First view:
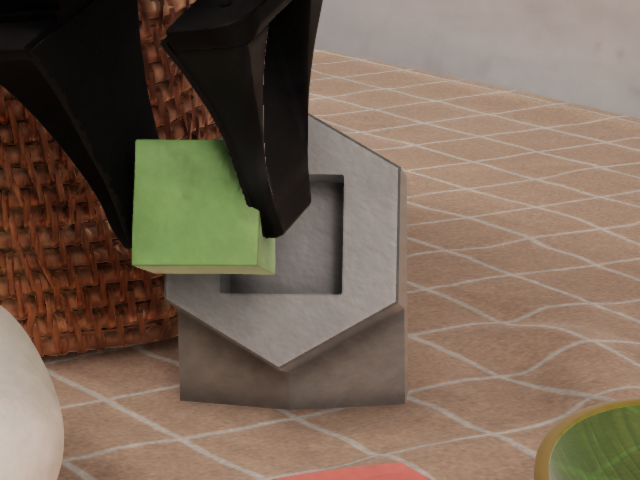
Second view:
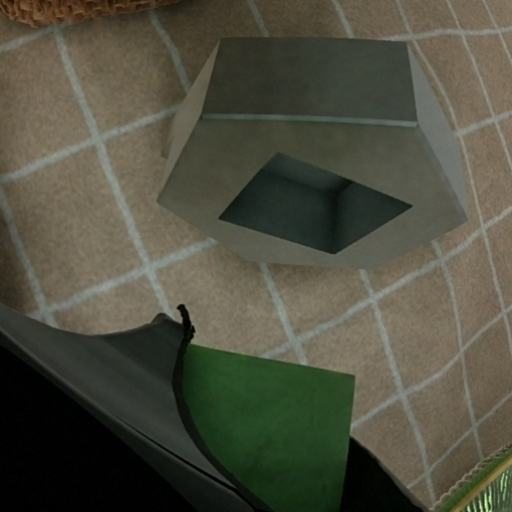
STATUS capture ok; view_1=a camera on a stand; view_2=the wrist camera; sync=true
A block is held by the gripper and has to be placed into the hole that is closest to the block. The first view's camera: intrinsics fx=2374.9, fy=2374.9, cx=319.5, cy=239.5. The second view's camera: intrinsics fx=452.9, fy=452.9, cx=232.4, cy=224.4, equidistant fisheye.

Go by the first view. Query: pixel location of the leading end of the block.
[215, 214]
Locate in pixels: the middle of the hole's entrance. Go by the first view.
[281, 233]
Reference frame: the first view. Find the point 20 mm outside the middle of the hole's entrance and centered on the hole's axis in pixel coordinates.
[272, 226]
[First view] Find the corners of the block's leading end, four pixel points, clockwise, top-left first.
[156, 154], [277, 154], [275, 275], [153, 274]
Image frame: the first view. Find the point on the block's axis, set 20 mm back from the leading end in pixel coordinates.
[204, 207]
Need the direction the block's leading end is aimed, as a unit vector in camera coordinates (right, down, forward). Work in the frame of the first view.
[0.11, 0.09, 0.99]
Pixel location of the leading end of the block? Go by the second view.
[237, 364]
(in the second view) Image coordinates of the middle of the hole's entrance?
[310, 212]
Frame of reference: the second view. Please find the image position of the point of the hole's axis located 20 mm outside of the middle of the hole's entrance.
[303, 289]
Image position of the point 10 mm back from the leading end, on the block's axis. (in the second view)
[229, 413]
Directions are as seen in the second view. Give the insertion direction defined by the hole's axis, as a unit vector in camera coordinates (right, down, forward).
[0.15, -0.88, 0.44]
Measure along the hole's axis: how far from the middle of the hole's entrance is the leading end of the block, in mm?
40 mm
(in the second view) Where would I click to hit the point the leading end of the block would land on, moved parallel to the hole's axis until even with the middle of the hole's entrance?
[262, 193]
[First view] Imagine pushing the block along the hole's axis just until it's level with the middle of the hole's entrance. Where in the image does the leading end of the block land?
[236, 229]
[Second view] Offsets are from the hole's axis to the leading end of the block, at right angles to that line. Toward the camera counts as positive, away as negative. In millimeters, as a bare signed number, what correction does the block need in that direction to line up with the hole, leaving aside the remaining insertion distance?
-7
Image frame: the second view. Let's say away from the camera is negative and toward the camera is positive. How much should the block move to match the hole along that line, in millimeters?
-7 mm
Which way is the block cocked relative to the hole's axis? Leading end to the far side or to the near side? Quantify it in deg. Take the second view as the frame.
0.3° to the near side
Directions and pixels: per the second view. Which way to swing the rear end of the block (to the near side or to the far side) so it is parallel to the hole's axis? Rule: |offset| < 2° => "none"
none
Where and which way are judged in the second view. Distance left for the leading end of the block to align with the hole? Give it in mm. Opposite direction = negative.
-12
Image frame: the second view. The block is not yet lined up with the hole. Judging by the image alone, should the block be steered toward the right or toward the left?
Toward the right
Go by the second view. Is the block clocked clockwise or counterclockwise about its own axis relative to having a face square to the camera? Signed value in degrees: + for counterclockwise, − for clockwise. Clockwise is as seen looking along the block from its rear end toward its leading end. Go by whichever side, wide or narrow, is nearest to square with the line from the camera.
-19.9
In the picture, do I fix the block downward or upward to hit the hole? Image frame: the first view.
Fix it downward in the picture.
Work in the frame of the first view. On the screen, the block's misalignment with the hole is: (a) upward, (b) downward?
(a) upward
